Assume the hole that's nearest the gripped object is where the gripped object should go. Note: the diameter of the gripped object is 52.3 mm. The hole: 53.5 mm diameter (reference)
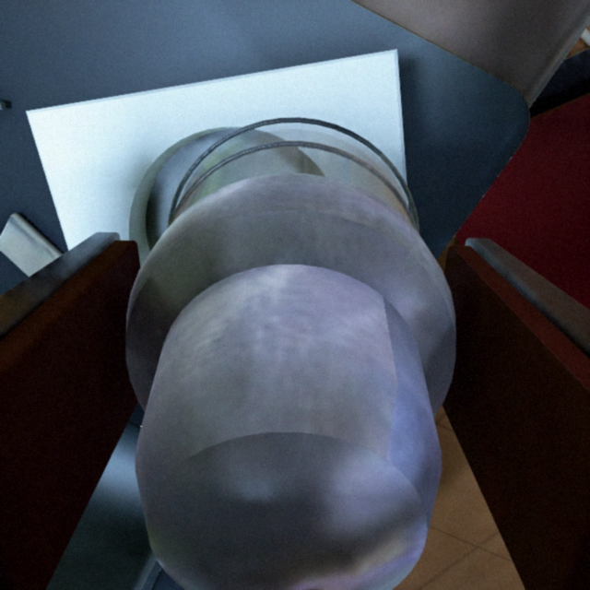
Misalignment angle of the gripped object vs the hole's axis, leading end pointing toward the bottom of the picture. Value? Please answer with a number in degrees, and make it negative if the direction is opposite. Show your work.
Leading end at (293, 249)
50 mm back along its center line: (289, 403)
If it were straight, that would be at (284, 350)
The difference has a component of 54.8 px toward the bottom of the picture
At about 8.06 px/mm, that's 54.8 / 8.06 = 6.8 mm
Its back end leans asin(6.8 / 50) = 8° that way, so its leading end points toward the top of the picture
Answer: -8
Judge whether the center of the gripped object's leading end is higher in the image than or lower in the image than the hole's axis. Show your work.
Leading end at (293, 249), hole at (236, 241)
Gap along the axis ≈ 17.5 mm
Pushed straight in, it lands at (294, 233)
Its miss has a component of 7.7 px toward the top of the picture
Scale that way ≈ 3.99 px/mm
Offset = 7.7 / 3.99 = 1.9 mm
Answer: Higher
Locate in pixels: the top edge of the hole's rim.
(232, 126)
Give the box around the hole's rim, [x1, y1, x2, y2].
[129, 126, 344, 340]
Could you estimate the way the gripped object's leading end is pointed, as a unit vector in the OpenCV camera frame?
[0.00, -0.44, 0.90]
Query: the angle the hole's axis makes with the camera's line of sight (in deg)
14 degrees
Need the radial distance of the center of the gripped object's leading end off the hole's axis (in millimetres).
14.4 mm
